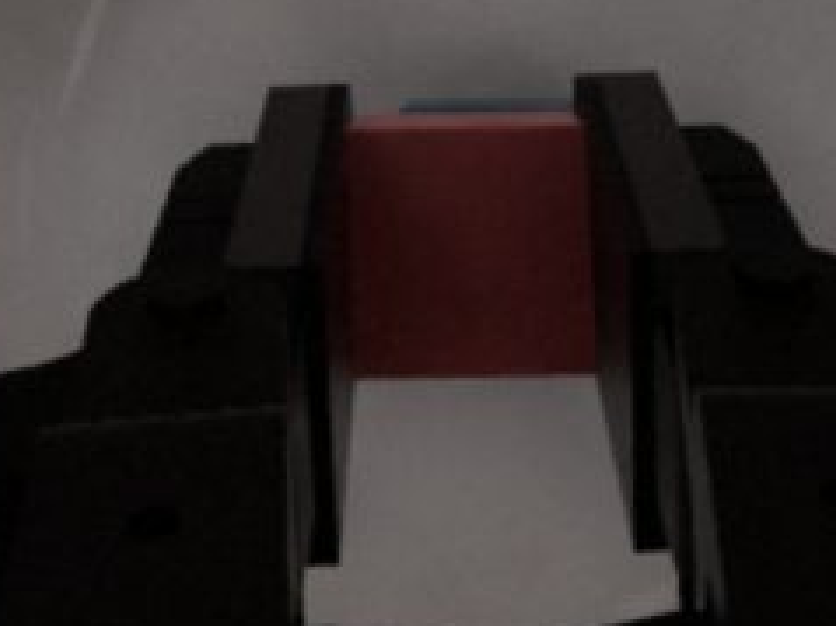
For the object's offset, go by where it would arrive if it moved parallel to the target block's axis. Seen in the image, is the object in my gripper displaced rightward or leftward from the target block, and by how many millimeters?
Leftward, 3.7 mm
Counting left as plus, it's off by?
3.7 mm
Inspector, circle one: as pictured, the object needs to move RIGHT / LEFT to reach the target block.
Right
